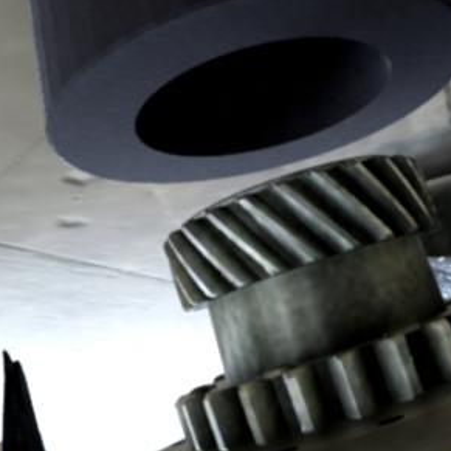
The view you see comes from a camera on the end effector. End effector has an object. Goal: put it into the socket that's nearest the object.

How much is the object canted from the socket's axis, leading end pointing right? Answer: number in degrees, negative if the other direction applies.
-4
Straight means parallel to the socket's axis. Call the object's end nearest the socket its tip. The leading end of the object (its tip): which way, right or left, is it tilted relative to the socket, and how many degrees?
Left, 4°
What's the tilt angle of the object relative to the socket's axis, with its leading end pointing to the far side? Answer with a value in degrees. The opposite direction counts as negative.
-5
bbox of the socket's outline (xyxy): [135, 37, 391, 156]
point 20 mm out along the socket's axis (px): (291, 206)
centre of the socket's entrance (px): (264, 104)
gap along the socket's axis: 18 mm
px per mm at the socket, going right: 5.4
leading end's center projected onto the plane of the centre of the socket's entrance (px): (263, 105)
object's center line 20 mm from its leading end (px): (323, 304)
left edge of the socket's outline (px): (139, 139)
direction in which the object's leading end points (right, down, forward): [-0.31, -0.95, 0.10]
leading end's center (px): (288, 196)
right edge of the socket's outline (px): (390, 73)
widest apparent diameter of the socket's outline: 264 px
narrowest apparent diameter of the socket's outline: 103 px
